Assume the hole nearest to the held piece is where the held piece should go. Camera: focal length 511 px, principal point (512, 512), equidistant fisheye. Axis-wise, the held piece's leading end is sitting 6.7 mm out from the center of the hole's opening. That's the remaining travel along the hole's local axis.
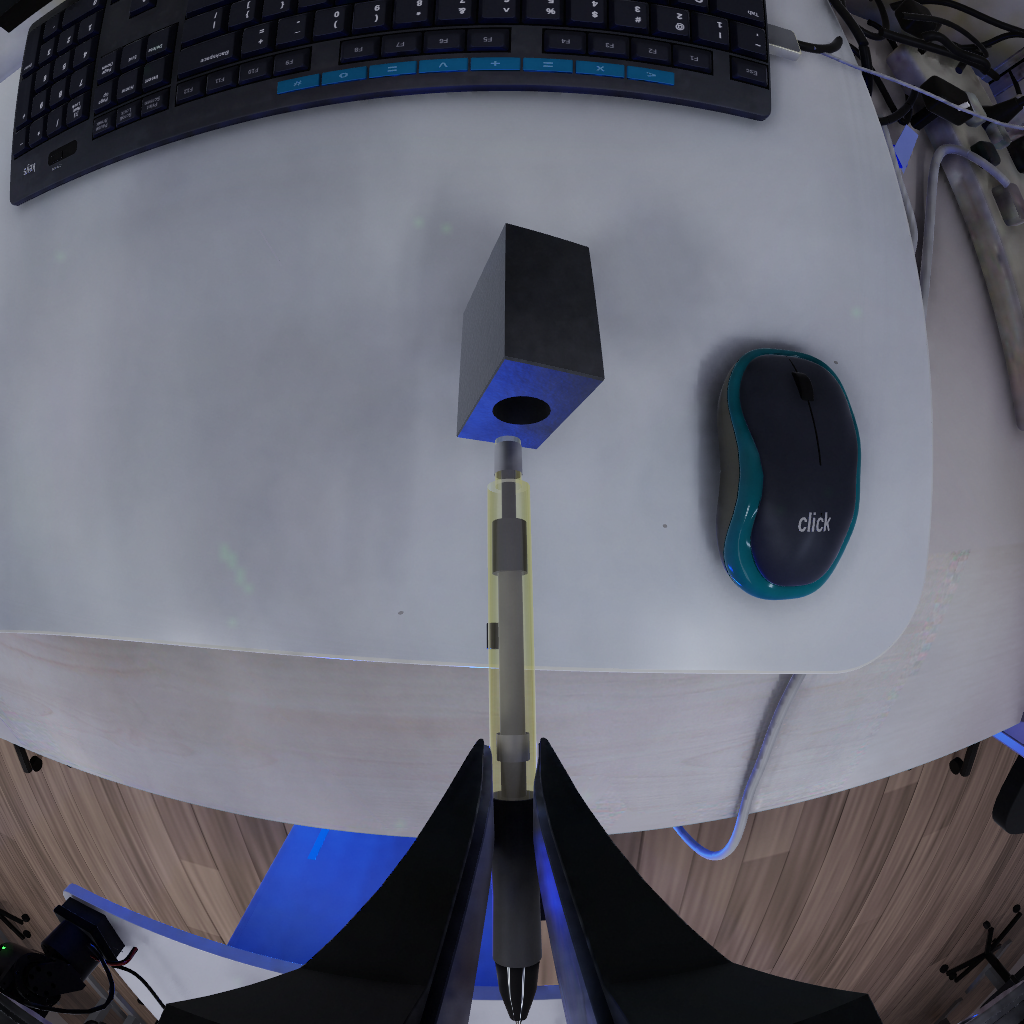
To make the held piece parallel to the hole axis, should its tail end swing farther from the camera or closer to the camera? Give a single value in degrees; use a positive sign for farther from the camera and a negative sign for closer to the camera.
0

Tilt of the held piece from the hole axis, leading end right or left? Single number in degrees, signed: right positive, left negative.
-1

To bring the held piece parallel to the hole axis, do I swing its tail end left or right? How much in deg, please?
Left, 1°

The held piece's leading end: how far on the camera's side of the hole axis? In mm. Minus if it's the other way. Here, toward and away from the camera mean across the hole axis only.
-2

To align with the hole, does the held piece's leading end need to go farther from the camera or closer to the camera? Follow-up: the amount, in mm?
Closer, 2 mm
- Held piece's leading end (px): (507, 441)
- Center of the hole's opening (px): (521, 411)
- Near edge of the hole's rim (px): (521, 396)
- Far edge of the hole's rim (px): (521, 424)
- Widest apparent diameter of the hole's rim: 59 px
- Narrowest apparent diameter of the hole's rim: 29 px
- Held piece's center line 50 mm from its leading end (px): (511, 662)
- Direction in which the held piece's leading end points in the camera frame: [-0.02, -0.95, 0.31]
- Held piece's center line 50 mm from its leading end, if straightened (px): (507, 662)
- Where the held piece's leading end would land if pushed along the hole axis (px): (507, 416)
